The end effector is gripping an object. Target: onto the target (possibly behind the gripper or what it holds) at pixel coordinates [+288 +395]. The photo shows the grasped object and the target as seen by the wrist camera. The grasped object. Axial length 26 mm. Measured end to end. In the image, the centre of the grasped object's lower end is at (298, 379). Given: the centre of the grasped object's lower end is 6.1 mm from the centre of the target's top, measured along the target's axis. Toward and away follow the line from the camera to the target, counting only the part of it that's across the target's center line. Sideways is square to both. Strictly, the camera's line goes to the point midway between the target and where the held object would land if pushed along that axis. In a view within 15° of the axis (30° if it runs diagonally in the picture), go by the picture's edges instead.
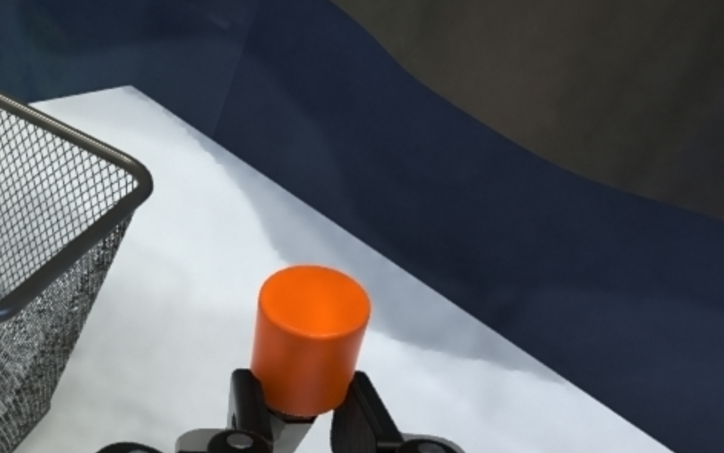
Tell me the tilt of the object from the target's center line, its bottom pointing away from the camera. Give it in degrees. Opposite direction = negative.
9
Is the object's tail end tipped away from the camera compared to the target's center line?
no
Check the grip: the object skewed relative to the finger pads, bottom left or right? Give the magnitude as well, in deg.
right, 1°
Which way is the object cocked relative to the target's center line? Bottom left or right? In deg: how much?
right, 13°
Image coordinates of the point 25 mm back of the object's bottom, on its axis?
(314, 302)
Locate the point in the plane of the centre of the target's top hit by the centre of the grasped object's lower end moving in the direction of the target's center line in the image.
(289, 396)
